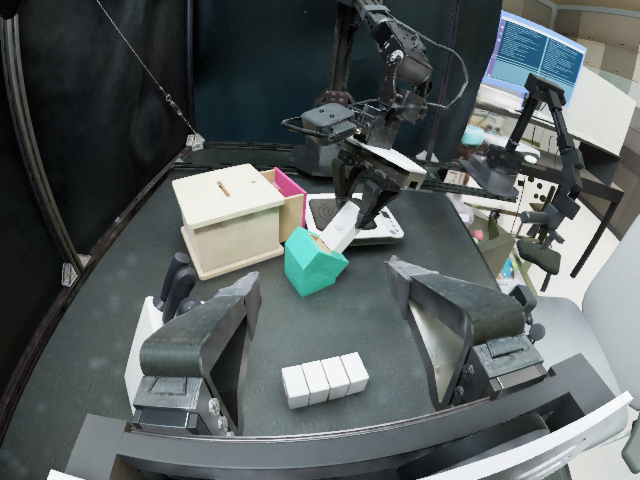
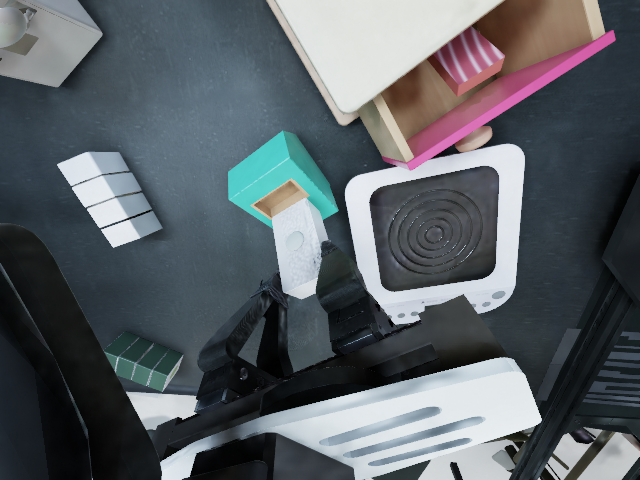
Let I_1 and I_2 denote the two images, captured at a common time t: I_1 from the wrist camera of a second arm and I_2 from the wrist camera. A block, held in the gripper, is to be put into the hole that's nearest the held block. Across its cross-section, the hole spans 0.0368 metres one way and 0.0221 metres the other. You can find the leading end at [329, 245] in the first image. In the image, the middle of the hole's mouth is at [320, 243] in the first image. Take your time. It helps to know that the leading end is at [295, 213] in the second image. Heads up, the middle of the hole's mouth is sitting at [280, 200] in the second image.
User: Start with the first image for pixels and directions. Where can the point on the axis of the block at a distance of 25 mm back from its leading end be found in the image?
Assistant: [339, 233]
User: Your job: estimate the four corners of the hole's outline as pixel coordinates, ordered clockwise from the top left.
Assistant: [309, 233], [318, 237], [331, 253], [322, 249]
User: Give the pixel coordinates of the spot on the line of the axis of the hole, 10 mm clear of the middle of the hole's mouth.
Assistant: [324, 238]
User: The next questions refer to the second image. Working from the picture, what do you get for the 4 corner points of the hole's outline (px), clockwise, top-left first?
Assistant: [253, 205], [290, 180], [306, 196], [271, 218]
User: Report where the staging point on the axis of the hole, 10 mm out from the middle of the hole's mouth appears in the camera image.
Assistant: [282, 209]
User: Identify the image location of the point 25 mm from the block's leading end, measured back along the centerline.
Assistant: [300, 236]
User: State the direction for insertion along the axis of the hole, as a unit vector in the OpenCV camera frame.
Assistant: [-0.23, -0.80, 0.56]
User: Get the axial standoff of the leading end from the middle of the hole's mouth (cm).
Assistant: 0.1
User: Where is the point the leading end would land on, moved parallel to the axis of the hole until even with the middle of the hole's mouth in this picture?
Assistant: [295, 212]
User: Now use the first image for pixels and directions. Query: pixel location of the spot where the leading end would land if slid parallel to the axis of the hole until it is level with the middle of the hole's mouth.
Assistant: [328, 246]
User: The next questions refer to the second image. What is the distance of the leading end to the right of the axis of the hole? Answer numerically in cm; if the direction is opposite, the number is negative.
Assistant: 1.0
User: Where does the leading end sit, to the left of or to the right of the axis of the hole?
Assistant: right
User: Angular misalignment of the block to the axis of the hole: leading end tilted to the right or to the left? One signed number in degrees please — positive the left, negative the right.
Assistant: 0
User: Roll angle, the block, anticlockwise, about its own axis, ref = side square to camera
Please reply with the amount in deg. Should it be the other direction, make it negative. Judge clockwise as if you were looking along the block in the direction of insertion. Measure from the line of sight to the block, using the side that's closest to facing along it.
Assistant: 26
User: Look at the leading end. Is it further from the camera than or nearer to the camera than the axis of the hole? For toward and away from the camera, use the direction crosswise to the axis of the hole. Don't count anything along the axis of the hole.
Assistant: further
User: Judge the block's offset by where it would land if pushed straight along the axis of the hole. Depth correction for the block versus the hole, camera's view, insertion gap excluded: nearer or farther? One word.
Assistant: nearer
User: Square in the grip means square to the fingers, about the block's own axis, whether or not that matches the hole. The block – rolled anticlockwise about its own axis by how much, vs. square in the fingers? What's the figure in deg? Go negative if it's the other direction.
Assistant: 0
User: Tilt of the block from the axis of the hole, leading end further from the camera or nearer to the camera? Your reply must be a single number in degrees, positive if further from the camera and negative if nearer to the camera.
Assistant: -1
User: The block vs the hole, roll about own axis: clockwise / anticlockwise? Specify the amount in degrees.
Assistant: 1° clockwise
